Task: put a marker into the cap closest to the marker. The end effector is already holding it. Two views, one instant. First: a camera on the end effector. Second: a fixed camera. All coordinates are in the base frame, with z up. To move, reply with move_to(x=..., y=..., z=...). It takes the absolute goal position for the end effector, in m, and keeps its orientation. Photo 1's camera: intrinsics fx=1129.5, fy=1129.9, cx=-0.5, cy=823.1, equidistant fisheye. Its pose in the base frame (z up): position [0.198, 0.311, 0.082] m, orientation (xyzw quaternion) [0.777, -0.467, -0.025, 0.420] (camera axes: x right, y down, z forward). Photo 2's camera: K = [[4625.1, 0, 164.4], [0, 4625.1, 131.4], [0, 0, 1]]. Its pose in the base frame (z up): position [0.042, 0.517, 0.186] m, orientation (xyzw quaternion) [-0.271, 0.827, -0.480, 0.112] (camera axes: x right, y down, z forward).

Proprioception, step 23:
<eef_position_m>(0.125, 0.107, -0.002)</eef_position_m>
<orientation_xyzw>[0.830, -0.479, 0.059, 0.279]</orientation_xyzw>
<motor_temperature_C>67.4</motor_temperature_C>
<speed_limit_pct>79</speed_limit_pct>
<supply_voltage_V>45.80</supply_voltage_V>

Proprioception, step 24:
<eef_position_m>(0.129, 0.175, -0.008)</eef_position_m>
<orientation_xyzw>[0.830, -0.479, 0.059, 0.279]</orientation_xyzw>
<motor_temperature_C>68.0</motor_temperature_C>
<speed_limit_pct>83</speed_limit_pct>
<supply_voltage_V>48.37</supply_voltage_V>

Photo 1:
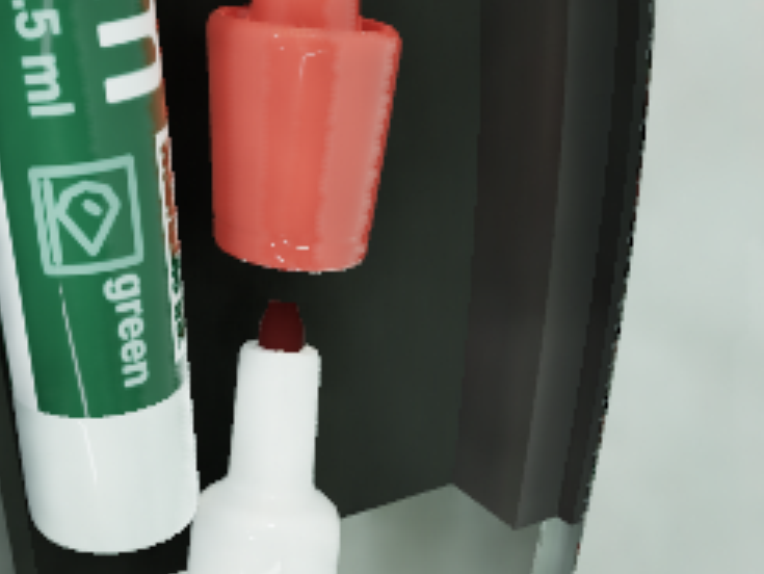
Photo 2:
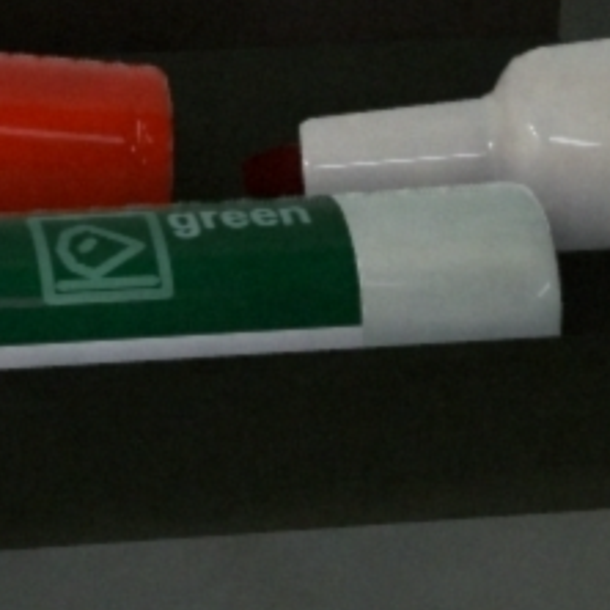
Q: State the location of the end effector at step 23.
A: (0.125, 0.107, -0.002)
